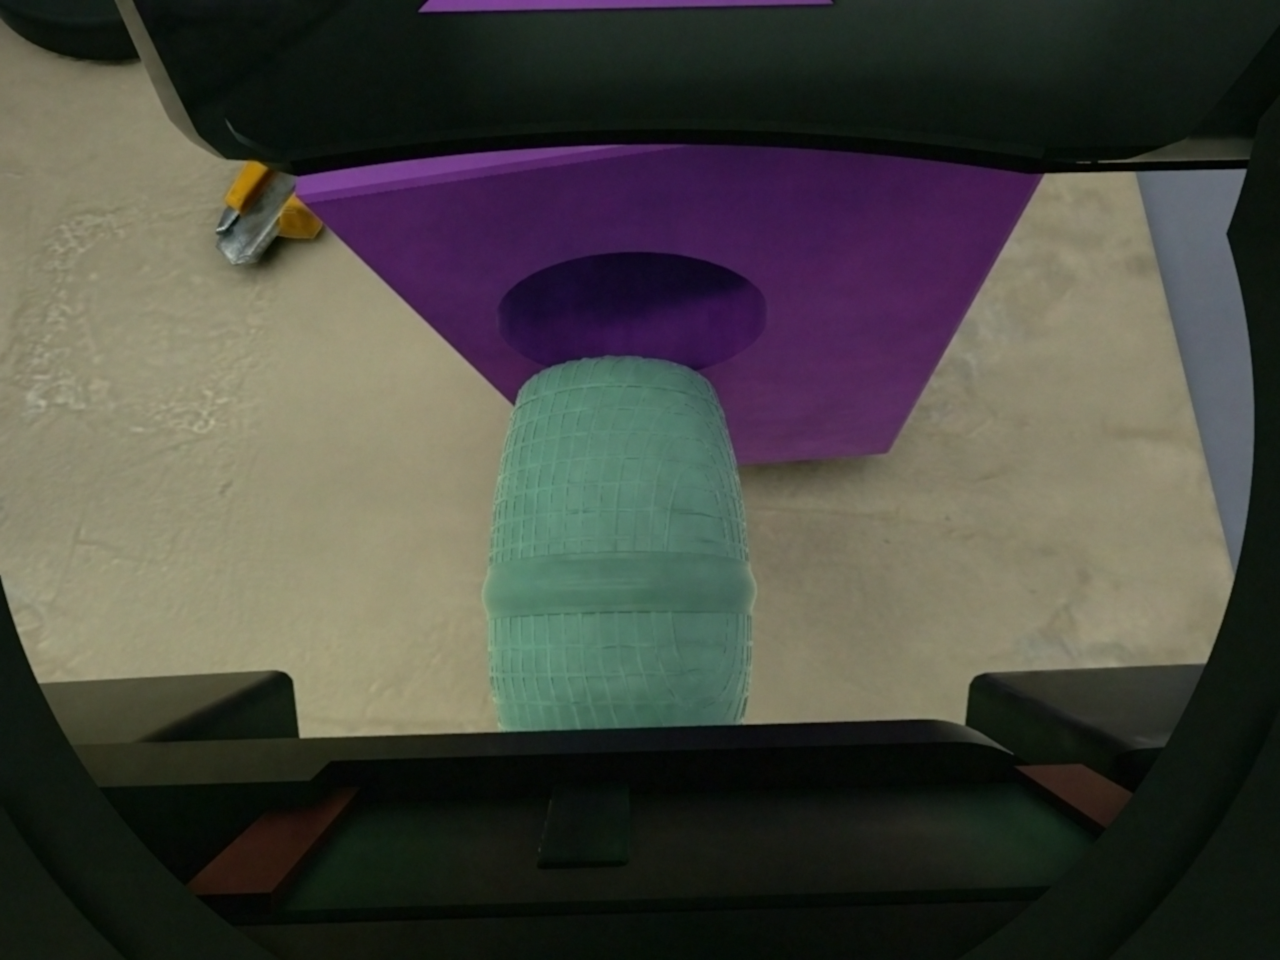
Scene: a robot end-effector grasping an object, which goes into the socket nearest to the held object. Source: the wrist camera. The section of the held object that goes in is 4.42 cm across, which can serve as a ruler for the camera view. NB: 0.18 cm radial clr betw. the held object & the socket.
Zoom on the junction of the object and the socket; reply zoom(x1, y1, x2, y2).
zoom(310, 150, 990, 830)
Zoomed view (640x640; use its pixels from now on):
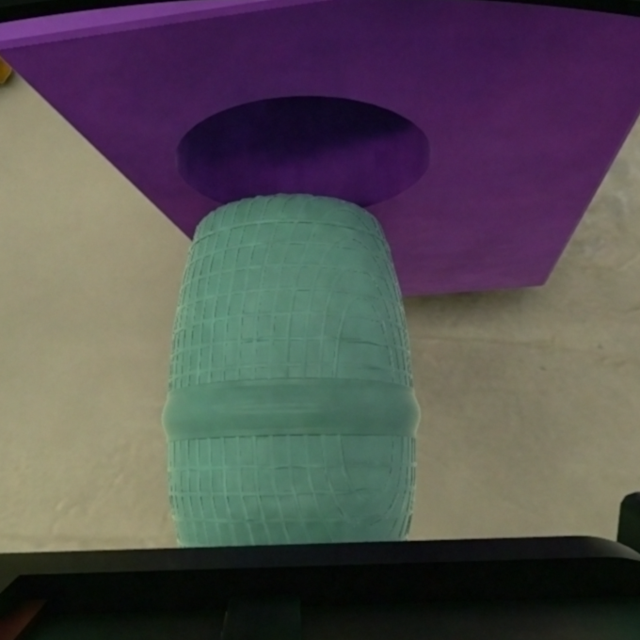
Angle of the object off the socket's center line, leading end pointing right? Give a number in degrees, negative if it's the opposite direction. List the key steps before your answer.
Leading end at (289, 222)
50 mm back along its center line: (292, 487)
If it were straight, that would be at (294, 487)
The difference has a component of 1.8 px left
At about 5.66 px/mm, that's 1.8 / 5.66 = 0.3 mm
Its tail end leans asin(0.3 / 50) = 0° that way
=> 0
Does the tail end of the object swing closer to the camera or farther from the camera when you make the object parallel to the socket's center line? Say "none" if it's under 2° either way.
none
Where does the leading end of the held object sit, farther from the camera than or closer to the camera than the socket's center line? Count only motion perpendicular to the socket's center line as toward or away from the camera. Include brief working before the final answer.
Leading end at (289, 222), socket at (303, 166)
Gap along the axis ≈ 8.6 mm
Pushed straight in, it lands at (288, 181)
Its miss has a component of 14.4 px farther from the camera
Scale that way ≈ 2.31 px/mm
Offset = 14.4 / 2.31 = 6.2 mm
=> farther
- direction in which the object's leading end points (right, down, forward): [-0.02, -0.97, 0.24]
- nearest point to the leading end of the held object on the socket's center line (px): (304, 209)
